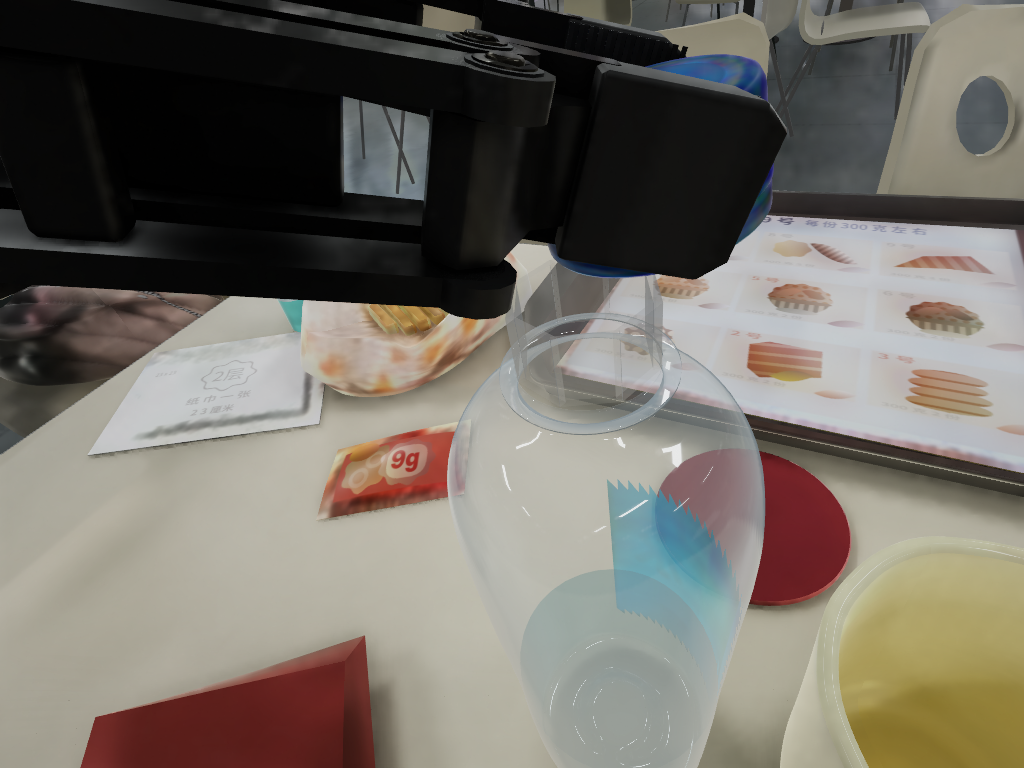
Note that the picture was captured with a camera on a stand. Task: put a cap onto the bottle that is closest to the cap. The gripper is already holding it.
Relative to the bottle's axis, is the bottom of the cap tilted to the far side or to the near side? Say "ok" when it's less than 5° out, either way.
ok
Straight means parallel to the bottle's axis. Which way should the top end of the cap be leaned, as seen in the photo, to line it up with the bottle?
Right
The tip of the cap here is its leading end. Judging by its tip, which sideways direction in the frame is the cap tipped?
Right
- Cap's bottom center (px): x=653, y=220
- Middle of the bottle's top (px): x=580, y=293
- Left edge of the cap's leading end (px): x=549, y=244
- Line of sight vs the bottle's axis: 57°
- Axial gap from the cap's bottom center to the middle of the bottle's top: 11 mm
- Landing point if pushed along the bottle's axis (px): x=652, y=284
